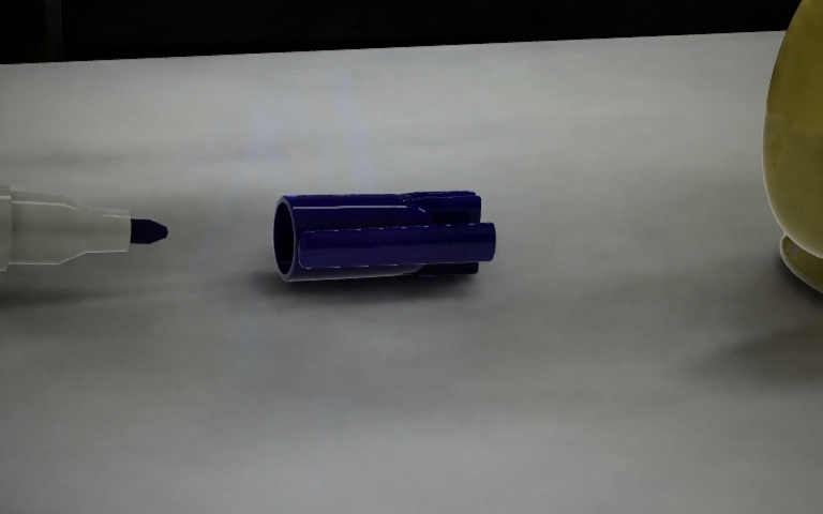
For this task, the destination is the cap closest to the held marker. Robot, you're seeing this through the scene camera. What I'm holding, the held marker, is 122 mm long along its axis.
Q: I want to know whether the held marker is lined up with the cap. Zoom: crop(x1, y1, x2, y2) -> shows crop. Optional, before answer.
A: crop(0, 50, 340, 390)
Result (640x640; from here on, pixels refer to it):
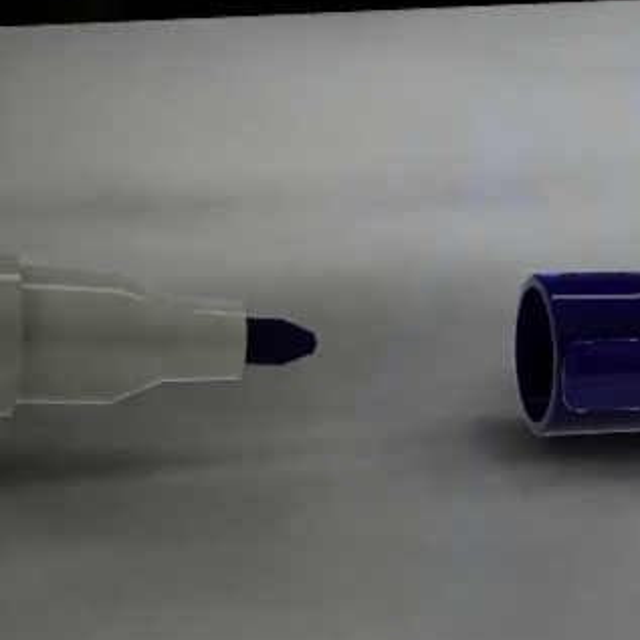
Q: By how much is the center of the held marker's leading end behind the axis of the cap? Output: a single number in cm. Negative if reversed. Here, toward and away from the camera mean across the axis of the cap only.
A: -0.10
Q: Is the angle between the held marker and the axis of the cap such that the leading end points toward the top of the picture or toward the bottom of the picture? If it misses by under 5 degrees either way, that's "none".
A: none
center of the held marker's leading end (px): (317, 343)
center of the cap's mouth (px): (534, 354)
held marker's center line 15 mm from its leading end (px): (158, 338)
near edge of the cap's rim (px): (553, 354)
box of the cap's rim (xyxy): [515, 286, 553, 422]
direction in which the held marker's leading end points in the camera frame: [0.93, 0.03, 0.35]
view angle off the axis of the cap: 74 degrees
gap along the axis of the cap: 2.15 cm
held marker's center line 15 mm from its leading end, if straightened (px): (158, 348)
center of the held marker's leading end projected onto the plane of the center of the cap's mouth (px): (536, 336)
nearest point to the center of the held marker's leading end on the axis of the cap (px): (316, 362)
